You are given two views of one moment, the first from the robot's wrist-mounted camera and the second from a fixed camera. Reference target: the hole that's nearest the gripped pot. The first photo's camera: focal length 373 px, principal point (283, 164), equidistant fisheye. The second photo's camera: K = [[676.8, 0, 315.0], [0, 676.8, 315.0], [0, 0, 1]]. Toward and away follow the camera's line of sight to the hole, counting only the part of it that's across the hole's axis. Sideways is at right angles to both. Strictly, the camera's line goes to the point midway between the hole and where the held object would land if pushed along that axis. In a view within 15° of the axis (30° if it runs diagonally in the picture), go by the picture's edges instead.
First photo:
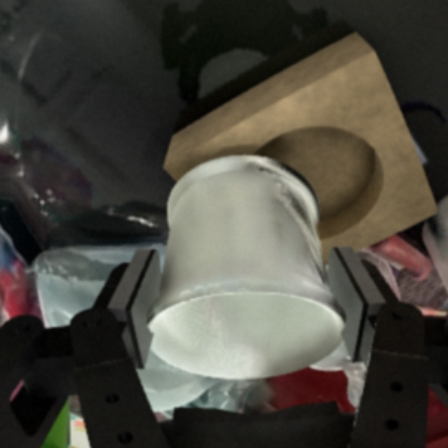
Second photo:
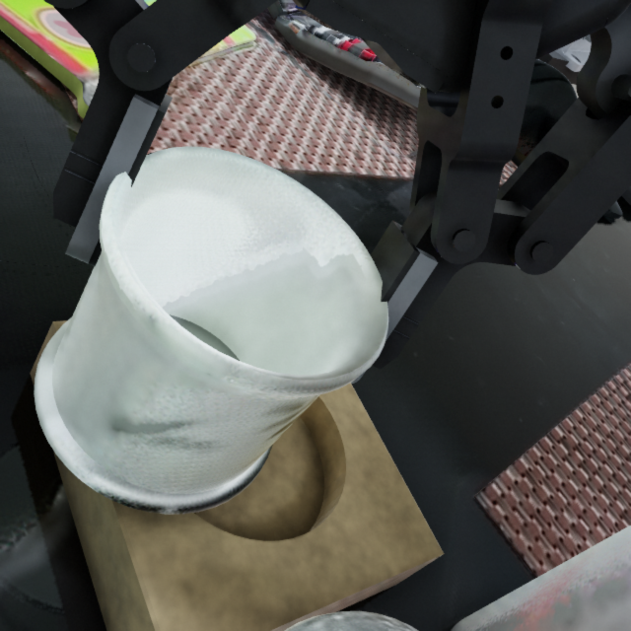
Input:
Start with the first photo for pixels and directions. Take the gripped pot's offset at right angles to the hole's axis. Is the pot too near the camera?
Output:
No
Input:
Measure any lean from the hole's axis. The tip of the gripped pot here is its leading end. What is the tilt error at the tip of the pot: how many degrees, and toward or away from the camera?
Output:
2° toward the camera
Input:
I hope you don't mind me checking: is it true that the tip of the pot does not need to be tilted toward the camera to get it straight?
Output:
Yes
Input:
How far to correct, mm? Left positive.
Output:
-30.7 mm
